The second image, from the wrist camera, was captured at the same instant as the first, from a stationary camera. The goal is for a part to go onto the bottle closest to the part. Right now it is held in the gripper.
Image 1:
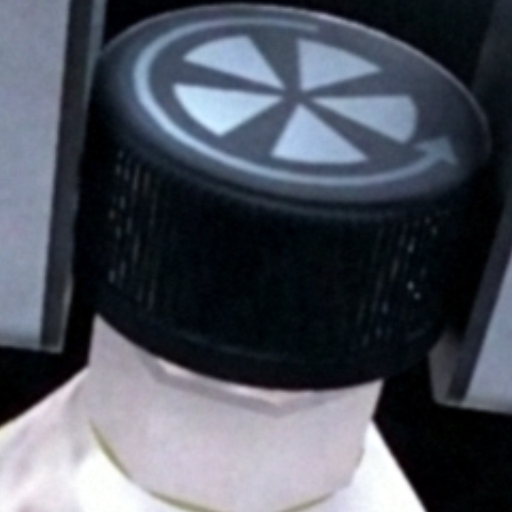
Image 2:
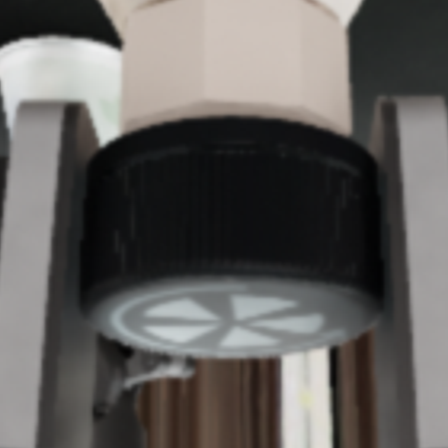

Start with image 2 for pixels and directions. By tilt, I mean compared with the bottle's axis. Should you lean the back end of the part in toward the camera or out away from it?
away

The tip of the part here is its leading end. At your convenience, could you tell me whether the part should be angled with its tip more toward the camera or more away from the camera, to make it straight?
Toward
